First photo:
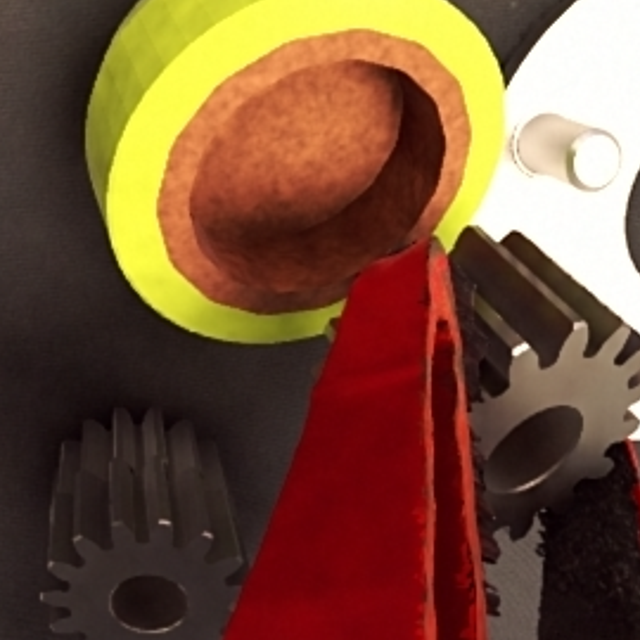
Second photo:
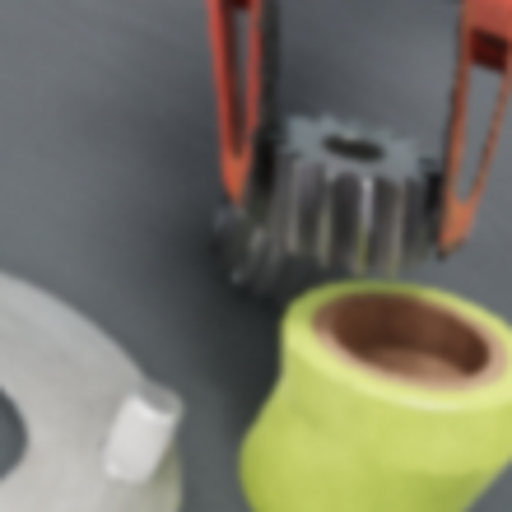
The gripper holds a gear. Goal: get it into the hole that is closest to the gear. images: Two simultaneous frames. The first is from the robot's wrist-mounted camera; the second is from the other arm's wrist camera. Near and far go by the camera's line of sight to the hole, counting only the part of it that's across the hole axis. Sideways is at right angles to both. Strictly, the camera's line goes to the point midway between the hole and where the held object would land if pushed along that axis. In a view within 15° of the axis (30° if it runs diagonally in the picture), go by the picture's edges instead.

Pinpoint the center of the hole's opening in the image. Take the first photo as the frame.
[324, 185]
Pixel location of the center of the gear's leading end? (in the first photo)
[439, 342]
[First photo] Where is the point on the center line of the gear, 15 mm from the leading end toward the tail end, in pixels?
[492, 404]
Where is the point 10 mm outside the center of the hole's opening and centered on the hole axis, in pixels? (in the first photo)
[351, 222]
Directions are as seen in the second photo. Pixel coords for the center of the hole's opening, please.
[410, 337]
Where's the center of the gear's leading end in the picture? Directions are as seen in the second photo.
[347, 236]
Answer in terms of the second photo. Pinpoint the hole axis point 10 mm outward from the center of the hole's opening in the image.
[412, 303]
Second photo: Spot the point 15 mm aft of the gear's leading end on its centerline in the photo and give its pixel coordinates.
[351, 184]
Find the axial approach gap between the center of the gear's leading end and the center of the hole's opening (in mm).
23.9
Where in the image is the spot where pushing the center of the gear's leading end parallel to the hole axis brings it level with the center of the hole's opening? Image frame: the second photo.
[346, 317]
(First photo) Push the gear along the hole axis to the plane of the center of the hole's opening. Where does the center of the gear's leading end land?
[369, 248]
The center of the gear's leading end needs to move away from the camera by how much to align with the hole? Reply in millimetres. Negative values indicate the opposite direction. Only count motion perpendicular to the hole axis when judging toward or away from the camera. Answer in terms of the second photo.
-5.1
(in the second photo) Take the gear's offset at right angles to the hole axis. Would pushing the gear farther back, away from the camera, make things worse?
Yes
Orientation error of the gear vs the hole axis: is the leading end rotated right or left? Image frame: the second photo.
left
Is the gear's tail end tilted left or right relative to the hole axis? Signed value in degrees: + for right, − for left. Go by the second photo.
4
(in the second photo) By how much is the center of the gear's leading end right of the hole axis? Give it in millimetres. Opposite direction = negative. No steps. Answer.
-17.2
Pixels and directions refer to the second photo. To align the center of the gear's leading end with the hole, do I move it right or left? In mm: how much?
17.2 mm right
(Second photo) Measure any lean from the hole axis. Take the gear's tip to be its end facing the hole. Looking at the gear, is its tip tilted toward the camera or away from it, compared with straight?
away
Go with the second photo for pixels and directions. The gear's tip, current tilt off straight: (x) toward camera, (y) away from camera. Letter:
y
